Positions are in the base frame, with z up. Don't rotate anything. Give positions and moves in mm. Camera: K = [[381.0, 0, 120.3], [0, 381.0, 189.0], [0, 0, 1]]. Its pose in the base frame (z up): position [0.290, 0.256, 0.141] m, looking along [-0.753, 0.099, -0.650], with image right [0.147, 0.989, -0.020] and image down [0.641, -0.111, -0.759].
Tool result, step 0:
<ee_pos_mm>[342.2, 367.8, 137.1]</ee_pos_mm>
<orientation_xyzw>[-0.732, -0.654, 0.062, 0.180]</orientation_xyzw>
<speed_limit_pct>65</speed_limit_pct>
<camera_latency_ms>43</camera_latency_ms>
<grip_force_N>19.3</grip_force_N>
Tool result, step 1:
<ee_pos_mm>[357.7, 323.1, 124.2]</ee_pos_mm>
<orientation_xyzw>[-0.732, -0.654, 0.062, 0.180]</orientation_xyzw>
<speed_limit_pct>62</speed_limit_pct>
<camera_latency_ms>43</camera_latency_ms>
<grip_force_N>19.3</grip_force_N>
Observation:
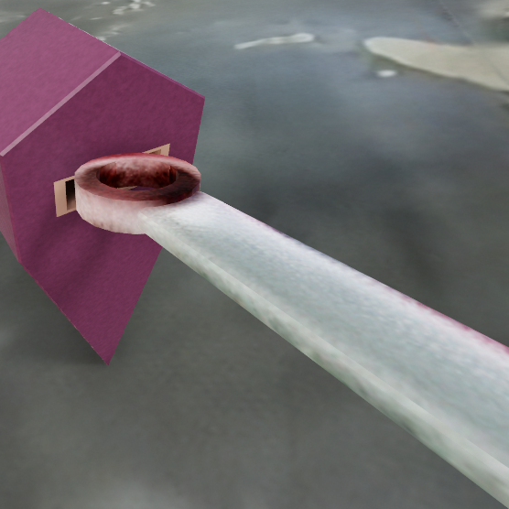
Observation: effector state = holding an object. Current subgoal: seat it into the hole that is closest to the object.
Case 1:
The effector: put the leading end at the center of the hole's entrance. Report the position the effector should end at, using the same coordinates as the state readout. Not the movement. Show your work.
Now at [357.7, 323.1, 124.2]
Move by [-2.9, 2.4, -5.2]
x: 357.7 - 2.9 = 354.8
y: 323.1 + 2.4 = 325.5
z: 124.2 - 5.2 = 119.0
So: [354.8, 325.5, 119.0]
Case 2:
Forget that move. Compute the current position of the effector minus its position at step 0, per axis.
[15.5, -44.7, -12.9]
